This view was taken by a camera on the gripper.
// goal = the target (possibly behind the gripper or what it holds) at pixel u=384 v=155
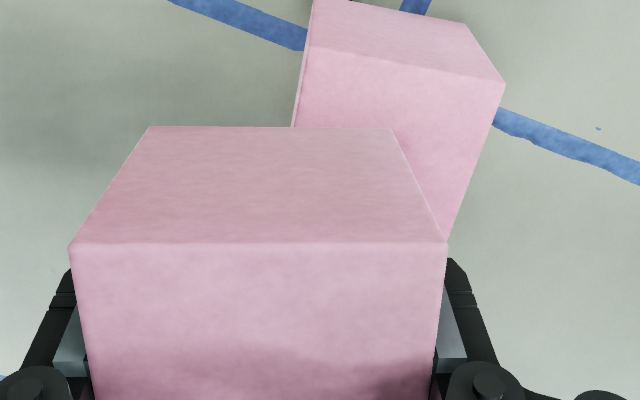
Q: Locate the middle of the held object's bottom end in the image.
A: [272, 230]
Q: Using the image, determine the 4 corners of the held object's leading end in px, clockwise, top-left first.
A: [147, 124], [391, 126], [376, 318], [168, 320]
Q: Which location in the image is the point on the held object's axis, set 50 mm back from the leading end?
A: [265, 358]
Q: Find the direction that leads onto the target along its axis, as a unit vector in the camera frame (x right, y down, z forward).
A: [0.02, -0.53, 0.84]
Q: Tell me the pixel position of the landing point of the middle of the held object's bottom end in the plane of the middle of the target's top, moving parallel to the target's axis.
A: [282, 165]
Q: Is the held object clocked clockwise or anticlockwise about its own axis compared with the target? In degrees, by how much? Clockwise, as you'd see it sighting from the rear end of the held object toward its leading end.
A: Anticlockwise, 9°
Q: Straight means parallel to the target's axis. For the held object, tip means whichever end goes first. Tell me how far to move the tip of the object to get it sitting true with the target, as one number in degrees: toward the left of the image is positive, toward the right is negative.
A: -4°
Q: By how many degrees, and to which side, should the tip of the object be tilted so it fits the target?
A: 4° to the right
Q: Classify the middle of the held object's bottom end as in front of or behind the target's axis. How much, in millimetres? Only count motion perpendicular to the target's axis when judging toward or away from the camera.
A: Behind, 3.2 mm
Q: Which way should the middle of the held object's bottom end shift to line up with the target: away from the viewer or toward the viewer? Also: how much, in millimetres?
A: Toward, 3.2 mm
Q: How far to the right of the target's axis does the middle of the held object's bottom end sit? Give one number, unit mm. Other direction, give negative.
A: -31.8
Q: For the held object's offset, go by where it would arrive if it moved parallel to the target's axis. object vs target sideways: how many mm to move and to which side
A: 31.8 mm, right
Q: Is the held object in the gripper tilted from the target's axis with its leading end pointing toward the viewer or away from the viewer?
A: Away
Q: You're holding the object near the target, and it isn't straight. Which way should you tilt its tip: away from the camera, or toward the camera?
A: toward
